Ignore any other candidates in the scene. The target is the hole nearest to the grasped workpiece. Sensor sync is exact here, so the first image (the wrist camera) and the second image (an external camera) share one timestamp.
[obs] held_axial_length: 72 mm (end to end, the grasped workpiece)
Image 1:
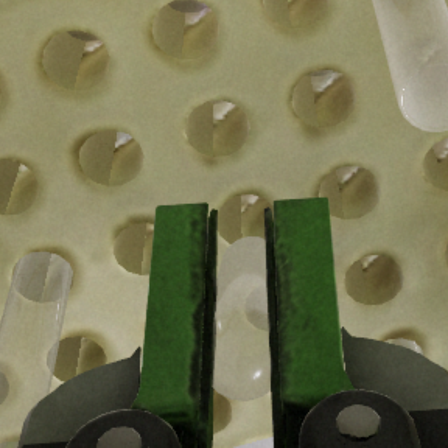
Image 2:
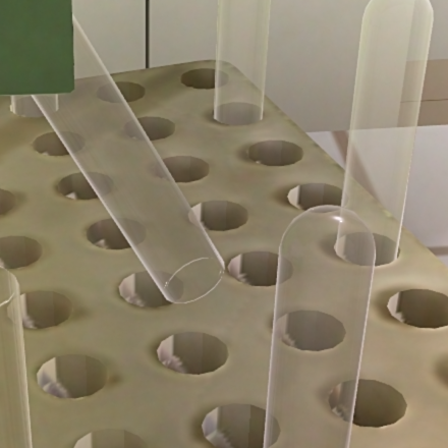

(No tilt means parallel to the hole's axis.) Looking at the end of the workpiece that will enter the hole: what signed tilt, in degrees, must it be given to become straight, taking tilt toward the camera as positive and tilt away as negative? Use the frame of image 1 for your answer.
28°
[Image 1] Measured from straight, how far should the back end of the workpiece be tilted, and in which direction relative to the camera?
28°, away from the camera
